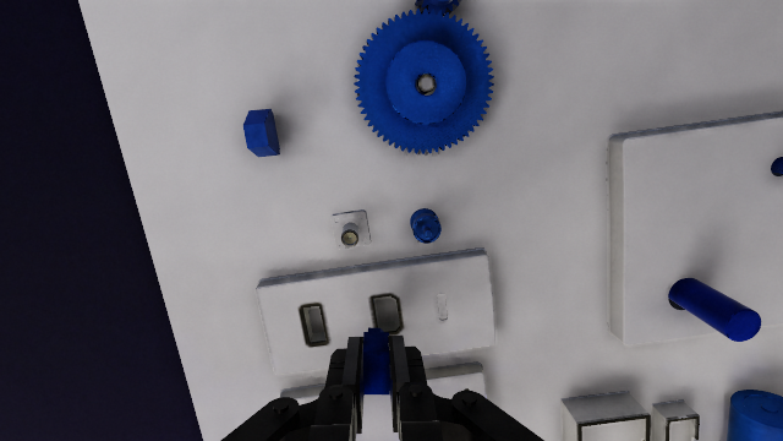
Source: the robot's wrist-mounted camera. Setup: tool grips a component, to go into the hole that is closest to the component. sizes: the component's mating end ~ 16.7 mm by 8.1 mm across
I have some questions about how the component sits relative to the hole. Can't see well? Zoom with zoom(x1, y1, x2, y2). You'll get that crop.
zoom(320, 250, 450, 380)
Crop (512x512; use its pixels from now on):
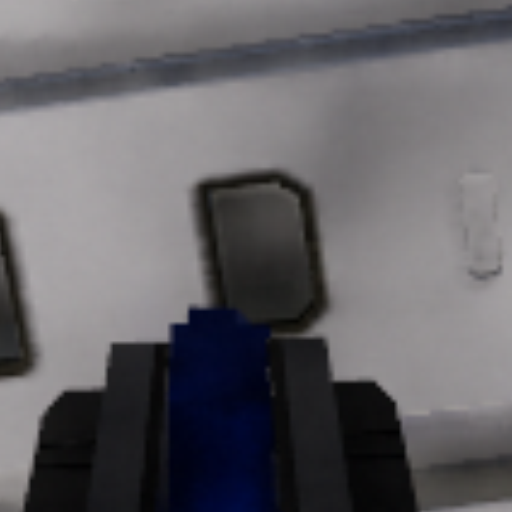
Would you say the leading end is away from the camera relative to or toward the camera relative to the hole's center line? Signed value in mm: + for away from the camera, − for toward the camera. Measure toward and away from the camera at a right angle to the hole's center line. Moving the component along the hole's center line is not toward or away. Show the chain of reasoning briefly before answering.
Leading end at (217, 367), hole at (263, 256)
Gap along the axis ≈ 11.3 mm
Pushed straight in, it lands at (217, 323)
Its miss has a component of 64.3 px away from the camera
Scale that way ≈ 7.08 px/mm
Offset = 64.3 / 7.08 = 9.1 mm
Answer: +9.1
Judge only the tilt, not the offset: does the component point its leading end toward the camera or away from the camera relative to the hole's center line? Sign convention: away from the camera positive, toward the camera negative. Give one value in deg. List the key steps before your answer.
Leading end at (217, 367)
20 mm back along its center line: (220, 459)
If it were straight, that would be at (218, 459)
The difference has a component of 0.0 px toward the camera
At about 7.91 px/mm, that's 0.0 / 7.91 = 0.0 mm
Its tail end leans asin(0.0 / 20) = 0° that way
Answer: 0
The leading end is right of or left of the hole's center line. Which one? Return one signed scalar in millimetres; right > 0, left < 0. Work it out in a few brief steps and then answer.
Leading end at (217, 367), hole at (263, 256)
Gap along the axis ≈ 11.3 mm
Pushed straight in, it lands at (217, 323)
Its miss has a component of 47.9 px left
Scale that way ≈ 7.77 px/mm
Offset = 47.9 / 7.77 = 6.2 mm
Answer: -6.2
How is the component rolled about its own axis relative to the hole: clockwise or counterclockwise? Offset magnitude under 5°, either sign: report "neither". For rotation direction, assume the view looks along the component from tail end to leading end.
clockwise
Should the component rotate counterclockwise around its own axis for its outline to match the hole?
yes
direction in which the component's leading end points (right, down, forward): [-0.05, -0.25, 0.97]
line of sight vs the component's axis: 30°
